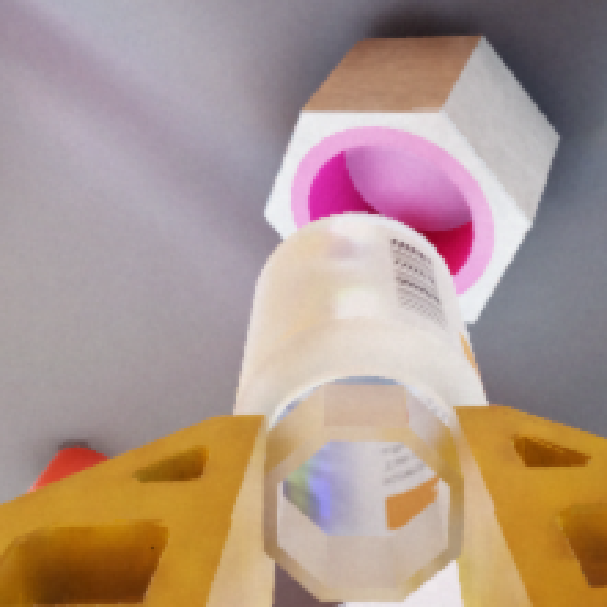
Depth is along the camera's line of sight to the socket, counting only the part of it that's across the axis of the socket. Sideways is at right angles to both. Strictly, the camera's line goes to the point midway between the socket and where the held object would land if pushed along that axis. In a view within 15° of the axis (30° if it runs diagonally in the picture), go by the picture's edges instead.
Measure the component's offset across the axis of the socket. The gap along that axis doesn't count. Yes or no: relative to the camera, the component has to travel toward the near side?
No

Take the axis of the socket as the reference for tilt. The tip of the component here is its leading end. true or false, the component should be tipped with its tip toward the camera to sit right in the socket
true

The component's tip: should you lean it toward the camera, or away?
toward

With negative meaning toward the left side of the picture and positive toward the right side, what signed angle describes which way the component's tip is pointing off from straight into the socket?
-13°

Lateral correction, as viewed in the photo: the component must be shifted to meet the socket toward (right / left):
Left

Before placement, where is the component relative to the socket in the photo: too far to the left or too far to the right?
It's too far to the right.

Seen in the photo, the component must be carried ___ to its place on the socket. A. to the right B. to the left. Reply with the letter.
B
